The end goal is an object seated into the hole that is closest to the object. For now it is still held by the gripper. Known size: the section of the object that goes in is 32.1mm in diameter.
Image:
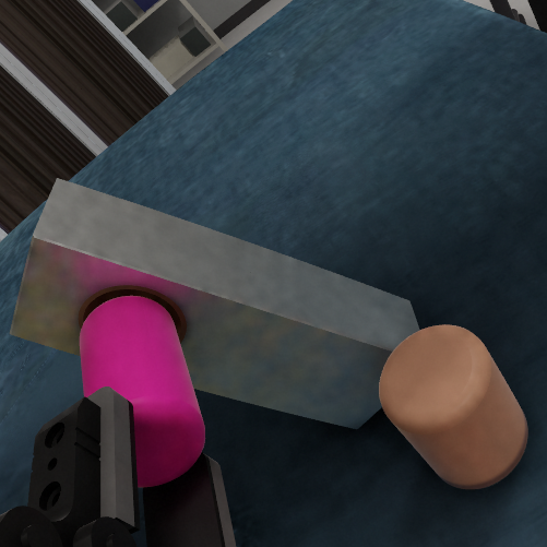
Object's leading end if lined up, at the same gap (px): (129, 341)
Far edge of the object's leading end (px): (124, 377)
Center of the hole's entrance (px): (131, 325)
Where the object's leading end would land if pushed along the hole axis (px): (130, 321)
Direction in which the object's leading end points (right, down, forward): [-0.17, -0.42, 0.89]
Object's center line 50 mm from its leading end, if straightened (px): (106, 474)
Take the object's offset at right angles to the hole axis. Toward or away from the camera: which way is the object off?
Toward the camera
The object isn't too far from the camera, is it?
No, it isn't.
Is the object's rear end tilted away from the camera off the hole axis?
No
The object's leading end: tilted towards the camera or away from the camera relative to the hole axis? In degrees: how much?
Away, 18°
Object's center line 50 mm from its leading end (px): (155, 441)
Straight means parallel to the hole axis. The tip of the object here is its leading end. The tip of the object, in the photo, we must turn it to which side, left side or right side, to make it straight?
right
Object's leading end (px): (127, 338)
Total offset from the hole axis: 0.0017 m
